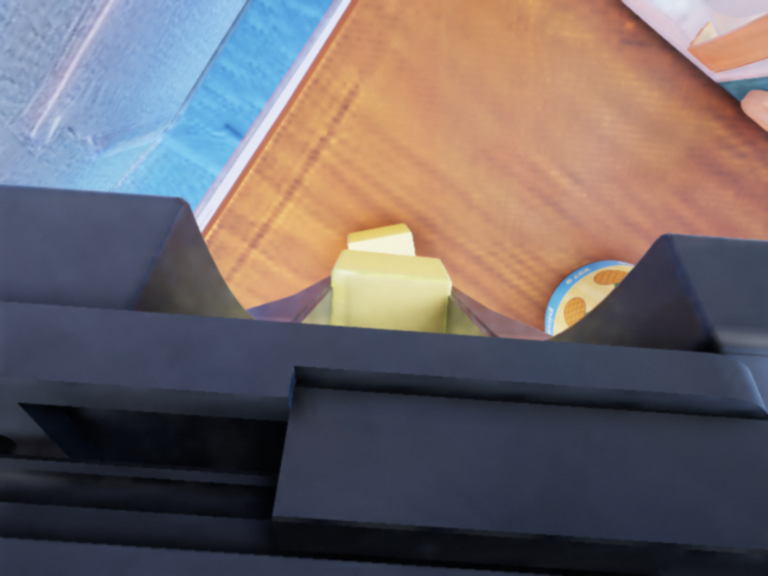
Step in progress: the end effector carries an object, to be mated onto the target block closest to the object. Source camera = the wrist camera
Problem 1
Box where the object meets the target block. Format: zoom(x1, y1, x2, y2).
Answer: zoom(240, 130, 540, 430)
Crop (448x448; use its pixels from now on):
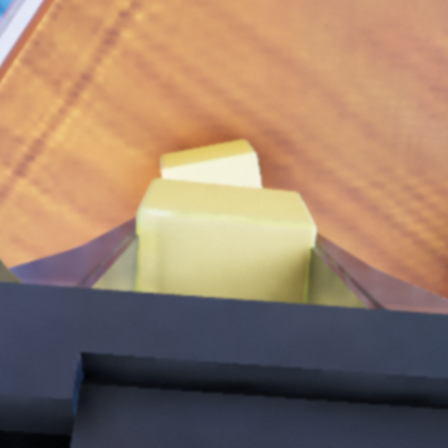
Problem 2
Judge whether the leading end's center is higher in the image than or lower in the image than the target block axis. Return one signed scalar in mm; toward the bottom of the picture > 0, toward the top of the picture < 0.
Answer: -9.5
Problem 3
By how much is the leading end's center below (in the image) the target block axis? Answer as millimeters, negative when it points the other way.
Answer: -9.5
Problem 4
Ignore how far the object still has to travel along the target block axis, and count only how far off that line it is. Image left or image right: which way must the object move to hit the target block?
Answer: Image right
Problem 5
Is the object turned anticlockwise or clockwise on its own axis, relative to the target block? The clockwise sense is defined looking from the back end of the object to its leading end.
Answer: clockwise
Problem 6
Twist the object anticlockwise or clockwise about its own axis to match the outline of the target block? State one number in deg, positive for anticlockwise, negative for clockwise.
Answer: 15
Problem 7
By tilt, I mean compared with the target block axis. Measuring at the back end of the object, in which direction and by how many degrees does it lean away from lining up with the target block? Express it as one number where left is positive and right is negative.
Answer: +4°
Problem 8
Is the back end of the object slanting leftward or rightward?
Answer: It slants leftward.
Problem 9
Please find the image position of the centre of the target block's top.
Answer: (216, 206)
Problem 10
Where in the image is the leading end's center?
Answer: (219, 260)
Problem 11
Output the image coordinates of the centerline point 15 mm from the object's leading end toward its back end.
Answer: (219, 282)
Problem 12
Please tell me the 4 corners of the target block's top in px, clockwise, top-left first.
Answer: (159, 169), (256, 150), (271, 241), (177, 259)
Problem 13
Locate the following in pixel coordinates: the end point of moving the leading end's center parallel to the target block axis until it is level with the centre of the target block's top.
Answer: (196, 175)
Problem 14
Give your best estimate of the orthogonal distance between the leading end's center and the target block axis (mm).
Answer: 11.3
